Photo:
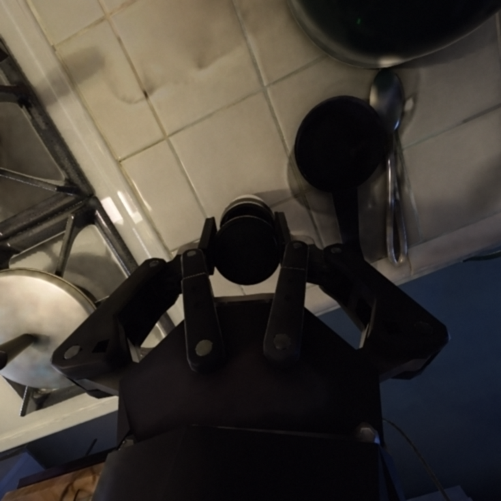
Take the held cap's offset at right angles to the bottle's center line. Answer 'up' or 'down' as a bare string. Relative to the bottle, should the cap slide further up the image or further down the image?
up
